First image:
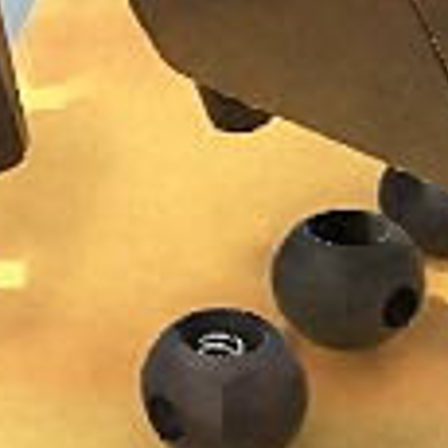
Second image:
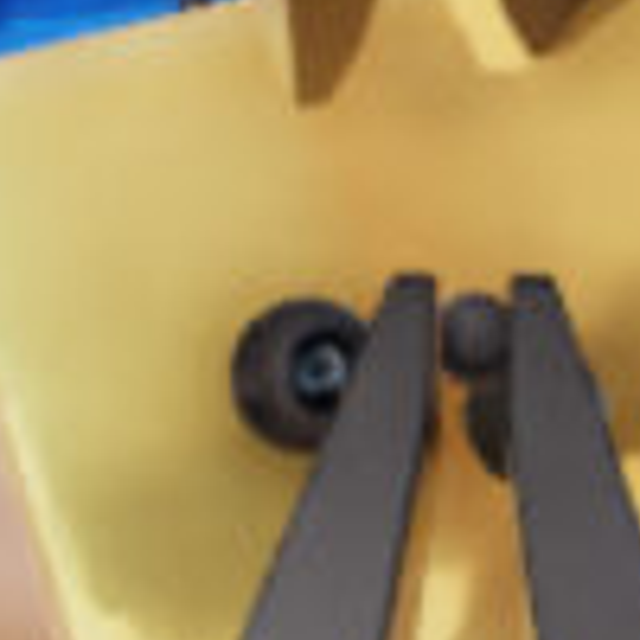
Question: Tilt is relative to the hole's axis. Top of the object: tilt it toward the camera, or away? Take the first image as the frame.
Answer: Away
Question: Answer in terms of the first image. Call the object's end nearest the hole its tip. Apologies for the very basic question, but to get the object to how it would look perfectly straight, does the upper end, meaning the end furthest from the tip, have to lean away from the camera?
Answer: Yes
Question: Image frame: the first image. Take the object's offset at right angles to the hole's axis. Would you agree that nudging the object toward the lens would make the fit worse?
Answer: No
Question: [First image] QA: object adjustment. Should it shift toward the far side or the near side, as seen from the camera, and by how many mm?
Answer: Near side, 8.1 mm
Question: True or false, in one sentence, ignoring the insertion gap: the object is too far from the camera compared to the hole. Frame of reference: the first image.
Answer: True, it is too far from the camera.
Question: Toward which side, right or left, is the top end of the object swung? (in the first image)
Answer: left
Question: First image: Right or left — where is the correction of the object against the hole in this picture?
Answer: Left
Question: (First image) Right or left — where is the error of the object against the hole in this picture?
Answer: Right
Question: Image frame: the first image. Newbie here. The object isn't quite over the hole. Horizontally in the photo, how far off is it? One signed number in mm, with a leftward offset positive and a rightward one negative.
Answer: -2.8 mm
